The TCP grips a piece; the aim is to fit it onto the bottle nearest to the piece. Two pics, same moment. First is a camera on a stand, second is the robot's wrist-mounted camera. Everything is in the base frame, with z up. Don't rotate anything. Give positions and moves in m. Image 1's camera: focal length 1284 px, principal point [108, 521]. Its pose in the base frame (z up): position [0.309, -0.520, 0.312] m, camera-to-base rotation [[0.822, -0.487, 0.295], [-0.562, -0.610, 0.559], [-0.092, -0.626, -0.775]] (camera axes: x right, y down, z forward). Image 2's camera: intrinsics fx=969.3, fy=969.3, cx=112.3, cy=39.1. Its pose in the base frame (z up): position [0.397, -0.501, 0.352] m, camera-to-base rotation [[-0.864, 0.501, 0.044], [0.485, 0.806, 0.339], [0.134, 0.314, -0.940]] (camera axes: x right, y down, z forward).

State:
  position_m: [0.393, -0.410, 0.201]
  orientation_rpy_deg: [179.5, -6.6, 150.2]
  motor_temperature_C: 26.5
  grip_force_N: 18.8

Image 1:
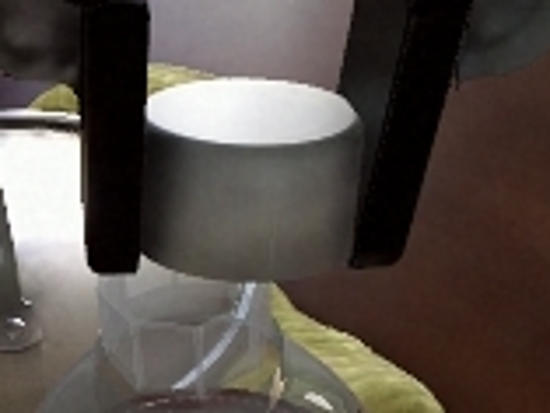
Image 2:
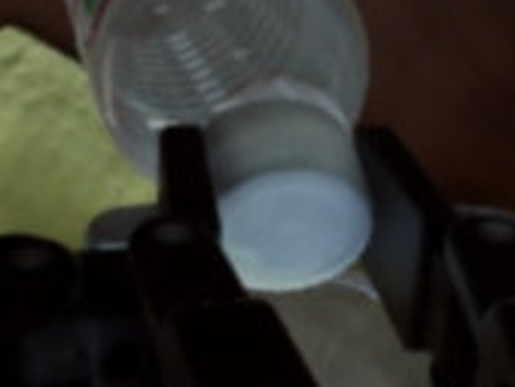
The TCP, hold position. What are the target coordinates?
[0.393, -0.410, 0.201]
